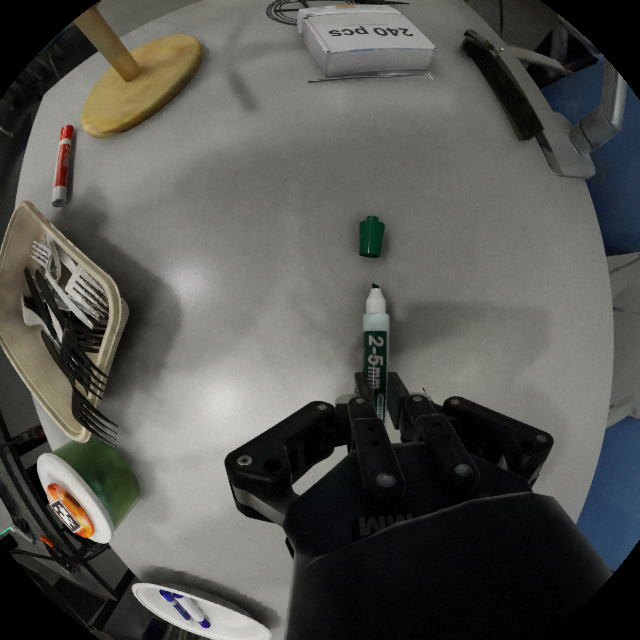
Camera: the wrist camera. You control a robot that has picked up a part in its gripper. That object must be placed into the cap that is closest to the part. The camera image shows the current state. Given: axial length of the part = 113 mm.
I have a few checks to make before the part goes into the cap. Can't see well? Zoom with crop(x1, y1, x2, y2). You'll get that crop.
crop(320, 240, 430, 350)
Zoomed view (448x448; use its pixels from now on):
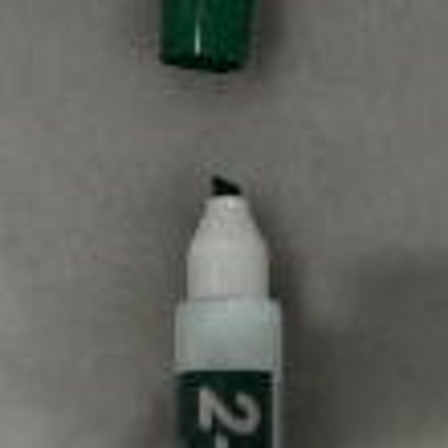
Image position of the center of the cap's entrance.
[203, 63]
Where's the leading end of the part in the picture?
[221, 174]
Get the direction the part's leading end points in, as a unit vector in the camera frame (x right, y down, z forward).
[0.03, -0.99, 0.14]
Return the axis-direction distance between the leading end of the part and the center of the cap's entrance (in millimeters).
19 mm
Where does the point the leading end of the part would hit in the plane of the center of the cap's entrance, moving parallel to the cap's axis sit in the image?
[229, 63]
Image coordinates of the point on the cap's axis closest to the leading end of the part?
[194, 173]
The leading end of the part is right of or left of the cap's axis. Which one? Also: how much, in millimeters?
right, 4 mm
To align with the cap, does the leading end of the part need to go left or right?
left
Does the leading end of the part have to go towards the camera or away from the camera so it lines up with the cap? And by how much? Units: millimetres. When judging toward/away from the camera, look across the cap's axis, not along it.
Unclear from this view: probably between 1 mm towards and 13 mm away. A closer look or another angle would help.
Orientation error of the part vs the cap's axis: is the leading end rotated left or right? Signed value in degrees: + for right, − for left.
-6
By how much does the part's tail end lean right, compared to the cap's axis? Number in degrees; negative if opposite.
6
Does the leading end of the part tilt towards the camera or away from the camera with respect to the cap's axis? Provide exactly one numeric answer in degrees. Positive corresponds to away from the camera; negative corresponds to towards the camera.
10
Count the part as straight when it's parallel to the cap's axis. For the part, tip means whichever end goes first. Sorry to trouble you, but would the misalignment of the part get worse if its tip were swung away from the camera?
Yes
